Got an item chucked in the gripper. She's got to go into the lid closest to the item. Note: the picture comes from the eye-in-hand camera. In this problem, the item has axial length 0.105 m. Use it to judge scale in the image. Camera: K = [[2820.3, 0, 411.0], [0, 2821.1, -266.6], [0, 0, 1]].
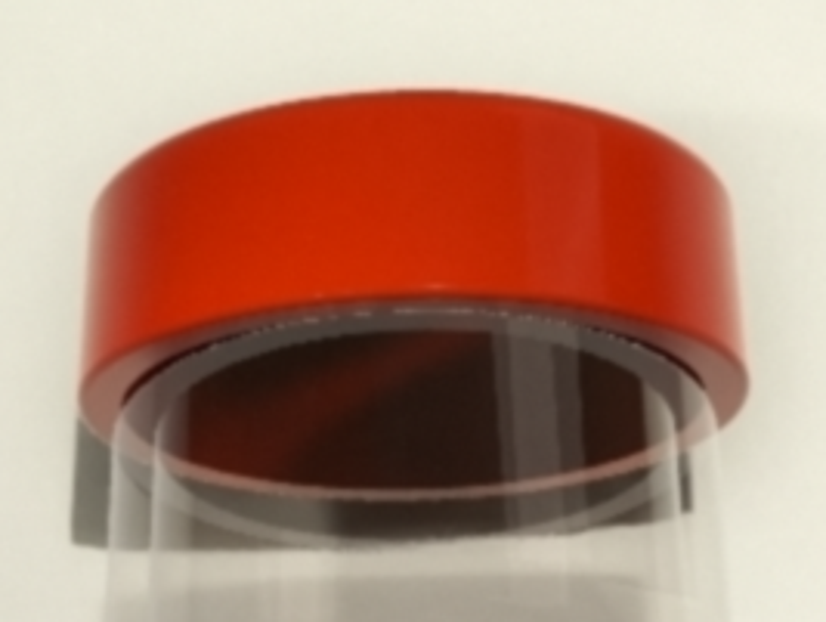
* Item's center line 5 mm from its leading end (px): (415, 514)
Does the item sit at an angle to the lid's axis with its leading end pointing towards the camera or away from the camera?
Away
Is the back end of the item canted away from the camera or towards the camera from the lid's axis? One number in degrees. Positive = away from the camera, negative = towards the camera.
-6.5
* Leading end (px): (414, 438)
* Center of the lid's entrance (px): (413, 405)
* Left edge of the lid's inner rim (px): (118, 411)
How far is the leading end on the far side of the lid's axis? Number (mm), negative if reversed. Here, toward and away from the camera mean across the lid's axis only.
-5.9
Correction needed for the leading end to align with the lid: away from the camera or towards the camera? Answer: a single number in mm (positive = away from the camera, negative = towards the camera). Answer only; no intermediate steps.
5.9
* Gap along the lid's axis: 3.9 mm
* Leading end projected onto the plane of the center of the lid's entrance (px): (413, 378)
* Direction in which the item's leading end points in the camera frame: [-0.02, -0.80, 0.60]
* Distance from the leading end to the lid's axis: 5.9 mm
